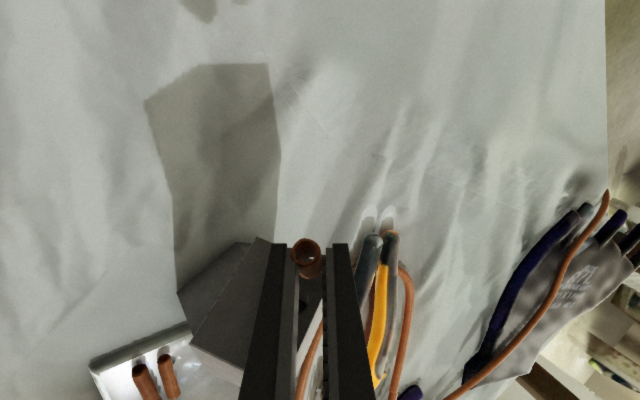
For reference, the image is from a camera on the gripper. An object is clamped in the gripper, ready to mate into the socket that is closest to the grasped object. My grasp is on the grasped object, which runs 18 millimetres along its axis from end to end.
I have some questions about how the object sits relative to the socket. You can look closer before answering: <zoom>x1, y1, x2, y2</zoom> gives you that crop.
<zoom>250, 190, 390, 330</zoom>
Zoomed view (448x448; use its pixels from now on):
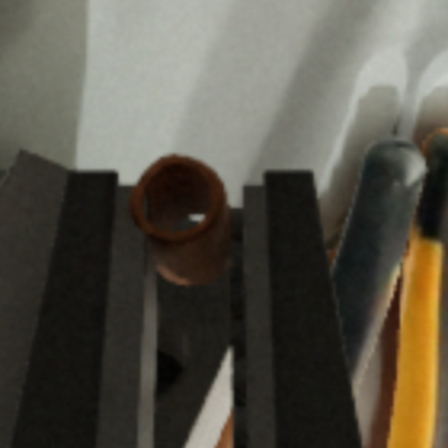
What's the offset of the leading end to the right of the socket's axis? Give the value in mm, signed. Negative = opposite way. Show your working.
Leading end at [197, 246], socket at [139, 355]
Gap along the axis ≈ 22.6 mm
Pushed straight in, it lands at [188, 337]
Its miss has a component of 47.8 px to the right
Scale that way ≈ 8.67 px/mm
Offset = 47.8 / 8.67 = 5.5 mm
Answer: 5.5
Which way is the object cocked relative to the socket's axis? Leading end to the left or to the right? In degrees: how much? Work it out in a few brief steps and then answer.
Leading end at [197, 246]
10 mm back along its center line: [187, 220]
If it were straight, that would be at [202, 197]
The difference has a component of 14.2 px to the left
At about 10.59 px/mm, that's 14.2 / 10.59 = 1.3 mm
Its tail end leans asin(1.3 / 10) = 7° that way, so its leading end points to the right
Answer: right, 7 degrees
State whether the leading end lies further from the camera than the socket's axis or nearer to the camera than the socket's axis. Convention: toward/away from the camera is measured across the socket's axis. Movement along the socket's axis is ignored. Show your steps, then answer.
Leading end at [197, 246], socket at [139, 355]
Gap along the axis ≈ 22.6 mm
Pushed straight in, it lands at [188, 337]
Its miss has a component of 20.2 px further from the camera
Scale that way ≈ 8.25 px/mm
Offset = 20.2 / 8.25 = 2.4 mm
Answer: further
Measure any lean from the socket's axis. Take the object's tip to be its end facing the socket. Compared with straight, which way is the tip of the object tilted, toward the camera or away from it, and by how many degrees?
Away from the camera, 14°
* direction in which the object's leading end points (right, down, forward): [0.08, 0.41, 0.91]
